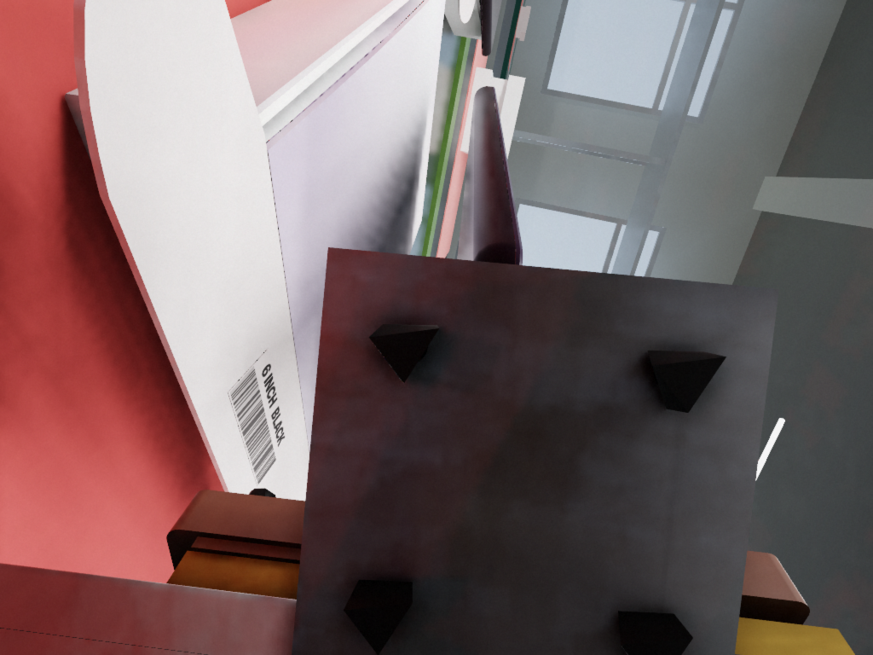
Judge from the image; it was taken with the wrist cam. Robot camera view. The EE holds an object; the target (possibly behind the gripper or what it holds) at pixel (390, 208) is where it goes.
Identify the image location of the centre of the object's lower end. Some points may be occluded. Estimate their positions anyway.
x=457, y=292
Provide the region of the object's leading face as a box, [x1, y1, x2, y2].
[433, 87, 474, 579]
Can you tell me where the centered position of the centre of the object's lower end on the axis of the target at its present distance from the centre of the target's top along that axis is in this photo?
x=472, y=225
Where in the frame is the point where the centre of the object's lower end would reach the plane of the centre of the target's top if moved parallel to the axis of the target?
x=375, y=275
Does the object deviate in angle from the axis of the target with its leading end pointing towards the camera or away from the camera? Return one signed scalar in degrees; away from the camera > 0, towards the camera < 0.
-4
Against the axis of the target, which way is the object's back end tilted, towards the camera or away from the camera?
away
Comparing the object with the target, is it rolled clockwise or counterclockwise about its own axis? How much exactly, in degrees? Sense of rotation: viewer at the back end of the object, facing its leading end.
clockwise, 8 degrees
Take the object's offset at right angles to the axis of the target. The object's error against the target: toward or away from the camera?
Toward
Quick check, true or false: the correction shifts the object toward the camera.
False
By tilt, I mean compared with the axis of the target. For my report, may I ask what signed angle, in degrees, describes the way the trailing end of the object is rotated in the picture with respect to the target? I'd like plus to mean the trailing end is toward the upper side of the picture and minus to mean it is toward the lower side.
+7°
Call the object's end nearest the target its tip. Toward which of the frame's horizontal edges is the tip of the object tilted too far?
Toward the bottom edge
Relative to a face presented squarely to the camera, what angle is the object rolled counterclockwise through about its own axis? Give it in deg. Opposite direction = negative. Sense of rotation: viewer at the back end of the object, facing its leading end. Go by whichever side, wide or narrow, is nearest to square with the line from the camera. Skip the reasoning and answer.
+32
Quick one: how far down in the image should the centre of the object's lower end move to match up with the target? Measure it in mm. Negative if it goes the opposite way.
-25.4
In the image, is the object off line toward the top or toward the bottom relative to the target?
Toward the bottom
